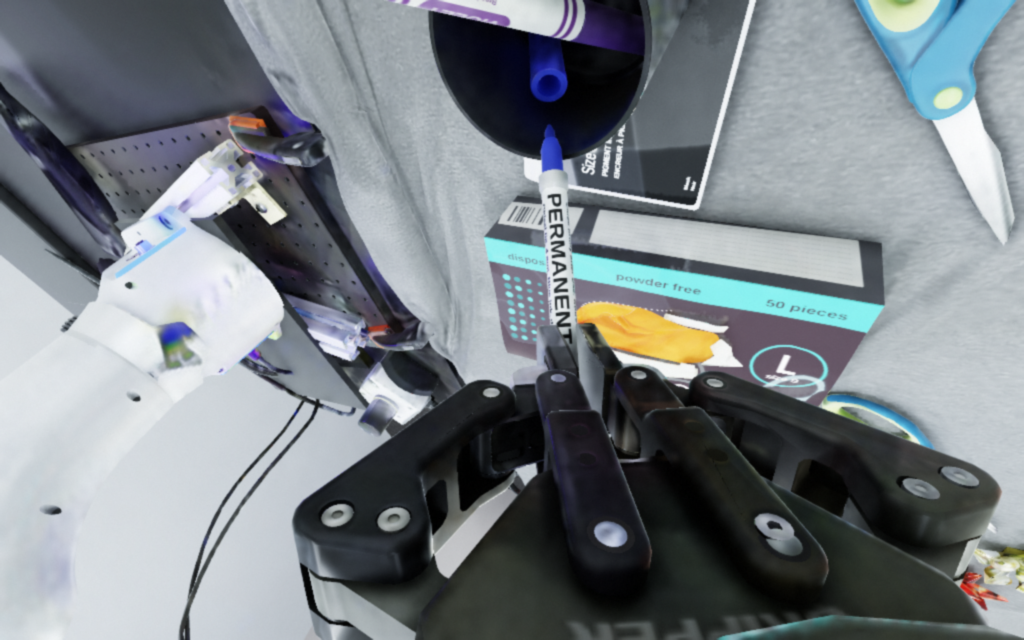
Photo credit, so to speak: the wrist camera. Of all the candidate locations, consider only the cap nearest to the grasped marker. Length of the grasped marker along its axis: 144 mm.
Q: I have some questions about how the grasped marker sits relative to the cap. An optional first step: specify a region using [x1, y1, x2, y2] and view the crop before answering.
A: [440, 40, 630, 230]
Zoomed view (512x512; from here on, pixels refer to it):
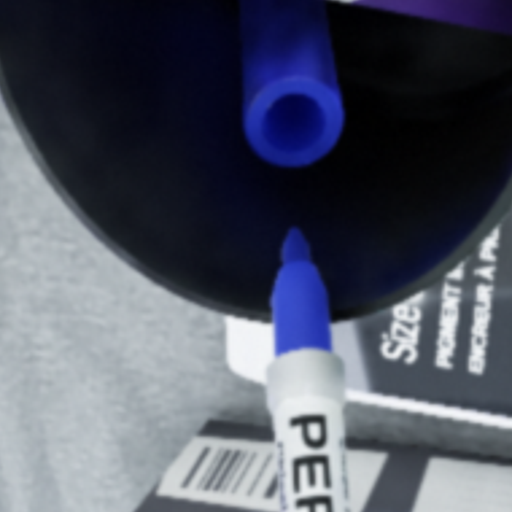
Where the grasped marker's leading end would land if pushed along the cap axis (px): [284, 125]
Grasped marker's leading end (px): [294, 230]
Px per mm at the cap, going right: 6.3
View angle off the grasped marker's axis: 55°
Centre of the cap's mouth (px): [293, 123]
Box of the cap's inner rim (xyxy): [264, 95, 323, 150]
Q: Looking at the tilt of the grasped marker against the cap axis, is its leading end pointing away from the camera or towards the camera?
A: Towards
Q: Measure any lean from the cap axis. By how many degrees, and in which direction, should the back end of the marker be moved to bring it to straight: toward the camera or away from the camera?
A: 18°, toward the camera
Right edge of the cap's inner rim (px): [323, 118]
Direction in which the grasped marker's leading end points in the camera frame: [-0.05, -0.97, 0.22]
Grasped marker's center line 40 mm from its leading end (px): [312, 477]
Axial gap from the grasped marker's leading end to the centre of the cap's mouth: 26.2 mm
